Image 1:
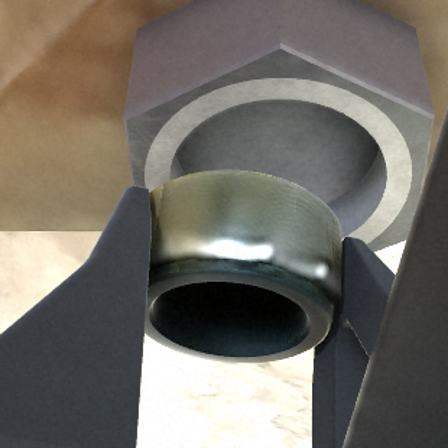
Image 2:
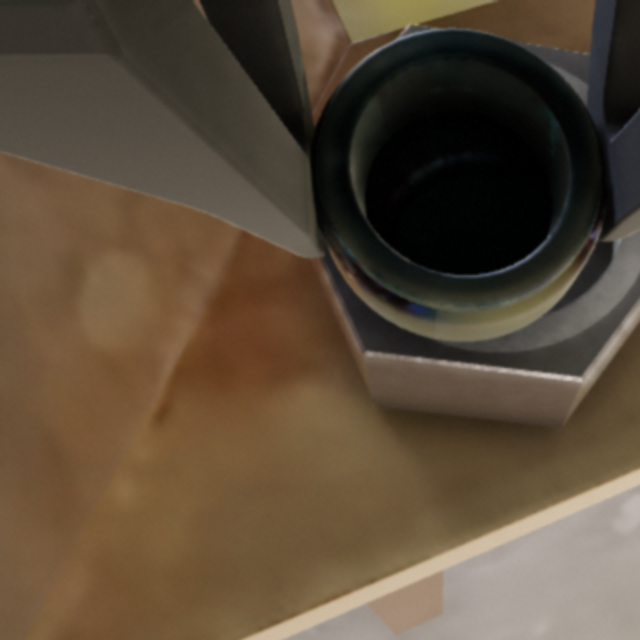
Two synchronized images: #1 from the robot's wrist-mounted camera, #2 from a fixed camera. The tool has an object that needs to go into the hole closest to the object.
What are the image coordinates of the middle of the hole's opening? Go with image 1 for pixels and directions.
(278, 182)

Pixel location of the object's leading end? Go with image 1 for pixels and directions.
(238, 227)

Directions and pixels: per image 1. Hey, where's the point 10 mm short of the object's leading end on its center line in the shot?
(233, 278)

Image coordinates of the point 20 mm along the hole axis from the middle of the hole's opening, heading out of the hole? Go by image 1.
(280, 271)

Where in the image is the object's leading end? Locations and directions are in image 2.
(459, 209)

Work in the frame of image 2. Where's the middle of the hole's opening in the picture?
(494, 195)

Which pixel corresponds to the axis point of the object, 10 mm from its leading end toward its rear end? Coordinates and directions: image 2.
(461, 186)

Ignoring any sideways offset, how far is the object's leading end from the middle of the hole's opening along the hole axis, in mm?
7.2 mm

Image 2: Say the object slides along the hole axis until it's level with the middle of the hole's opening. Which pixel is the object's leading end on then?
(458, 233)

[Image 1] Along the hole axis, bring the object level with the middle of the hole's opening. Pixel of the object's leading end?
(238, 196)

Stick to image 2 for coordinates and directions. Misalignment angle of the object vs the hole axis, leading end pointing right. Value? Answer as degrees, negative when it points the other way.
-1.0

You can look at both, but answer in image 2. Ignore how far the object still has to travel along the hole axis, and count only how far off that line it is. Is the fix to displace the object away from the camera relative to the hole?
Yes

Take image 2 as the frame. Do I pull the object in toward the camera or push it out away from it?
Push it out away from the camera, 6.3 mm.

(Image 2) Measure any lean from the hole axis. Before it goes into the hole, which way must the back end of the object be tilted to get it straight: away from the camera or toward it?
The back end must be tilted 11.0° away from the camera.

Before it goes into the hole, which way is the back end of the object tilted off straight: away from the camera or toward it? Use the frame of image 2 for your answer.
The back end is tilted 11.0° toward the camera.

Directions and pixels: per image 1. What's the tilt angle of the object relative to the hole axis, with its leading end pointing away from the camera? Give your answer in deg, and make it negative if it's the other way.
-10.2

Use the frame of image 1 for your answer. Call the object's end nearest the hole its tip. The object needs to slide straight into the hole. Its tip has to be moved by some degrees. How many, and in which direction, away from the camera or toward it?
10.2 degrees, away from the camera.

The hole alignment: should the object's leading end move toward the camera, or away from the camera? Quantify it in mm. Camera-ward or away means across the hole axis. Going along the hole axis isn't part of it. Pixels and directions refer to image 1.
3.5 mm toward

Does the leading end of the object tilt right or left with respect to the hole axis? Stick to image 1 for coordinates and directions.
right
